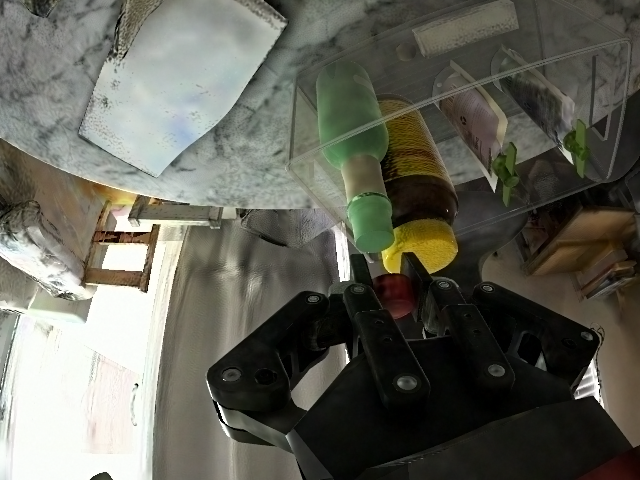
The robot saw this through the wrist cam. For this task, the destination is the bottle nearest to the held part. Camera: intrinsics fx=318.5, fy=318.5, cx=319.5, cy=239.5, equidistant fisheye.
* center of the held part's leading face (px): (387, 286)
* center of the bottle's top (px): (375, 242)
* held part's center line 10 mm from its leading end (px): (390, 304)
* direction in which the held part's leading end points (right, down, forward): [-0.04, -0.76, 0.64]
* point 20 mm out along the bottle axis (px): (380, 275)
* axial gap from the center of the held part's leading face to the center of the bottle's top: 26.6 mm
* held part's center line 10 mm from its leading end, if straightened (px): (390, 304)
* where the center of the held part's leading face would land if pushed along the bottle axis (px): (379, 241)

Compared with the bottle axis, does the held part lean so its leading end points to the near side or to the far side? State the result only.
far side
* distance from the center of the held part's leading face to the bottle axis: 2.3 mm
